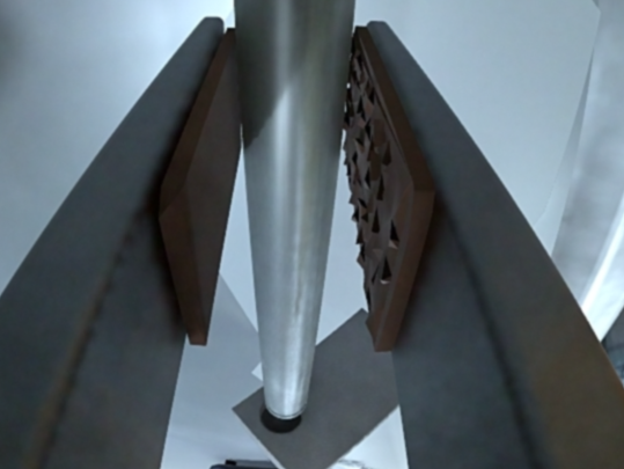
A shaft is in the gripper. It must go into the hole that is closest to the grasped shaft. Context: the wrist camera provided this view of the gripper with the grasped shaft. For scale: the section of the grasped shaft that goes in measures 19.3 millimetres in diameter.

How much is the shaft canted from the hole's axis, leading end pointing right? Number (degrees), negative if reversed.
0
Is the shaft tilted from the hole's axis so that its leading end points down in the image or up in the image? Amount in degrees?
down, 2°
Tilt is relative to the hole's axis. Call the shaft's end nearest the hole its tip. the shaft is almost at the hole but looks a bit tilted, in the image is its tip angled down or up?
its tip is angled down.
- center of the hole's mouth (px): (280, 413)
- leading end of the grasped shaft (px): (285, 400)
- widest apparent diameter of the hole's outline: 44 px
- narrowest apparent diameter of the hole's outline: 39 px
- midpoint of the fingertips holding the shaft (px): (293, 88)
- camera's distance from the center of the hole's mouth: 25.6 cm
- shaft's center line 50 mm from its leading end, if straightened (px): (287, 366)
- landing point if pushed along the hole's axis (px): (285, 410)
